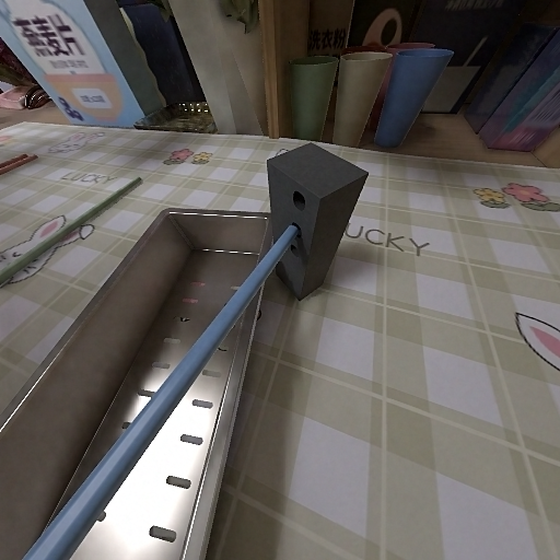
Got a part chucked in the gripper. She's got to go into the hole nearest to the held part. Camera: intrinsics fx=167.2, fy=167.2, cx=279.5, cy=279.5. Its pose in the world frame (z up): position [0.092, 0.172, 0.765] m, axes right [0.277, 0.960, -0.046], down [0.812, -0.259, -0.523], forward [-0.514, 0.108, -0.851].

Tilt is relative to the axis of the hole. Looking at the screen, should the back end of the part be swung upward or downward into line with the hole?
upward

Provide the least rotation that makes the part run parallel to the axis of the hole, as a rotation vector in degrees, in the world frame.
[1, 0, -23]
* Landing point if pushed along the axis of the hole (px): (296, 227)
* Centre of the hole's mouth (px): (296, 230)
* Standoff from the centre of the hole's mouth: 1.6 mm
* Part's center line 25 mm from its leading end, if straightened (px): (247, 255)

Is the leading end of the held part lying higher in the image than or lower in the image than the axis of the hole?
Higher
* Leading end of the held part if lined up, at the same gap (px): (293, 231)
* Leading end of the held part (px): (294, 229)

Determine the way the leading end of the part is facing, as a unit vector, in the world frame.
[-0.70, 0.72, -0.01]

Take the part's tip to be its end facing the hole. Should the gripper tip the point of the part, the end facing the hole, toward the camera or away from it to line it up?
Toward the camera

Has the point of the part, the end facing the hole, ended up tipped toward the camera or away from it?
Away from it
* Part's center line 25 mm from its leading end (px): (265, 268)

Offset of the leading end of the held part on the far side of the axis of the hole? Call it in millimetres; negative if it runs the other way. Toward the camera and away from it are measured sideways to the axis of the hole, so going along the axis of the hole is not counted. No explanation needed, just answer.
-1.5

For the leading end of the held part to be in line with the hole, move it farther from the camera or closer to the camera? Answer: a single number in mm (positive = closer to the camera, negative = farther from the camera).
-1.5
